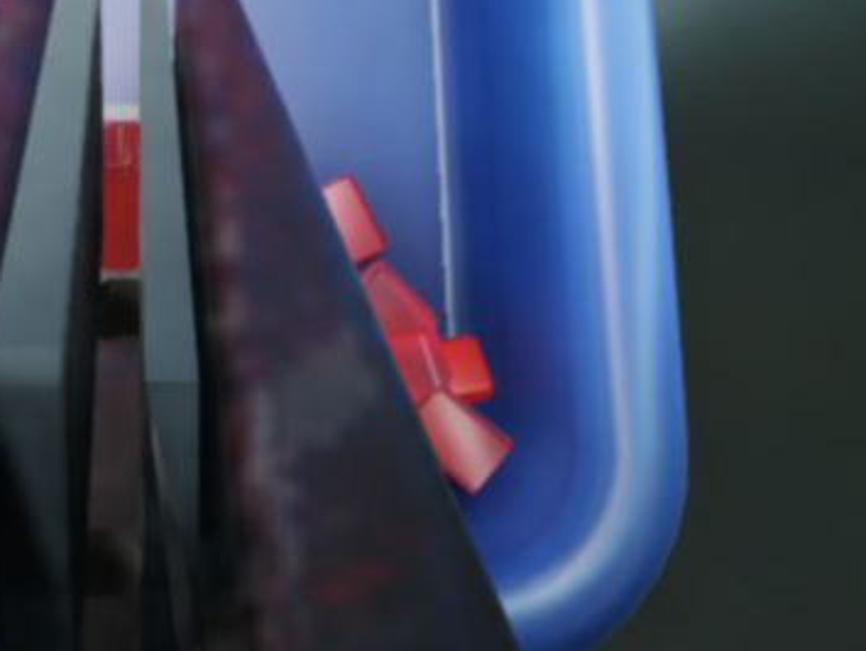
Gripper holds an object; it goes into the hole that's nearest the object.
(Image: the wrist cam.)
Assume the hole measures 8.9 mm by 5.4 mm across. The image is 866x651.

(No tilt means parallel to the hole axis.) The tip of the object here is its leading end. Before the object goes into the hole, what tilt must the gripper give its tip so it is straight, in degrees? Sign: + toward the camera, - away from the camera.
+9°
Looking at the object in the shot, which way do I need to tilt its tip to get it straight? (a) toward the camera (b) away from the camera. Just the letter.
a
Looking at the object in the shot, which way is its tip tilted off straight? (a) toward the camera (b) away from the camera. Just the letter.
b
